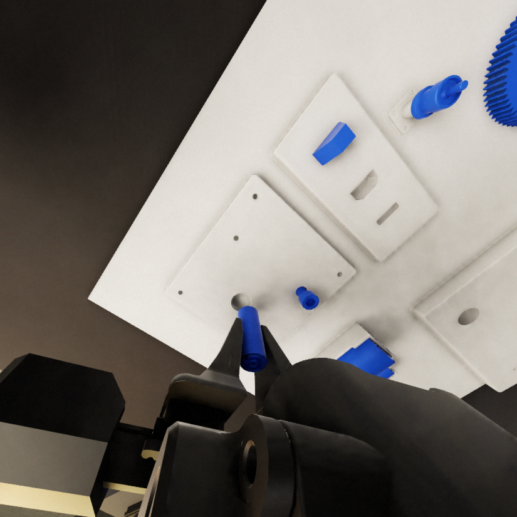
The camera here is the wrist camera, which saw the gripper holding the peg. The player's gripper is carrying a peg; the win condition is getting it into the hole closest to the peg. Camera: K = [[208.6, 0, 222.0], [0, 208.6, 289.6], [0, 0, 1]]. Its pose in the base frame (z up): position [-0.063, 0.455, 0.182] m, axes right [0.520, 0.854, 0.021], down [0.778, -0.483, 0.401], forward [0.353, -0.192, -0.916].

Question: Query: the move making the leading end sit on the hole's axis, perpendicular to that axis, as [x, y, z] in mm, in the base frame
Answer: [-6.0, -0.9, 0.0]
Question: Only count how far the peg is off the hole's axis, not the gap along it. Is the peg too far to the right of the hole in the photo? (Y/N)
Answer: Y
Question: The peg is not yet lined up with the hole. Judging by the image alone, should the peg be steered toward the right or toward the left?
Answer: Toward the left
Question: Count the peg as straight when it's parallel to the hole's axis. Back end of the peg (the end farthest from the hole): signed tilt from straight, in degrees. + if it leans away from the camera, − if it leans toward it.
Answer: 5°
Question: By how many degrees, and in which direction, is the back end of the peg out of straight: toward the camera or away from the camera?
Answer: 5°, away from the camera
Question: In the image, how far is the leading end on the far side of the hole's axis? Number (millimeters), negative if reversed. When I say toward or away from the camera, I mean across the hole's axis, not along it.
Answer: 5.5
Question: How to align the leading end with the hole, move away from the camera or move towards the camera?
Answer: towards
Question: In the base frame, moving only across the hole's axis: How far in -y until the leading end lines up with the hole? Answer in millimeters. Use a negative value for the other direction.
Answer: 0.9
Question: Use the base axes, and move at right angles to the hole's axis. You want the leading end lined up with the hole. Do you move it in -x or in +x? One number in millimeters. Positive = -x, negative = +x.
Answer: 6.0
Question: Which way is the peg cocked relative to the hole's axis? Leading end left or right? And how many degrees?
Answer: 5 degrees right
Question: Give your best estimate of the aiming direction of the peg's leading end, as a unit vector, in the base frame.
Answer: [-0.07, 0.11, -0.99]
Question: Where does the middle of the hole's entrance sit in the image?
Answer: [241, 302]
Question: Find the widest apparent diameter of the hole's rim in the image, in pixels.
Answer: 21
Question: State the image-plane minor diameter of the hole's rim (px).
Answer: 18
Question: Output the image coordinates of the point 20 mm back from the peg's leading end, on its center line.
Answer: [249, 331]
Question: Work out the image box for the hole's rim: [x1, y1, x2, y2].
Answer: [231, 293, 251, 311]
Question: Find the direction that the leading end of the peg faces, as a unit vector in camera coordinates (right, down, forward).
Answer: [0.04, -0.50, 0.86]
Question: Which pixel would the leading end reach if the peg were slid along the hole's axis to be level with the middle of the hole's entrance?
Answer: [245, 307]
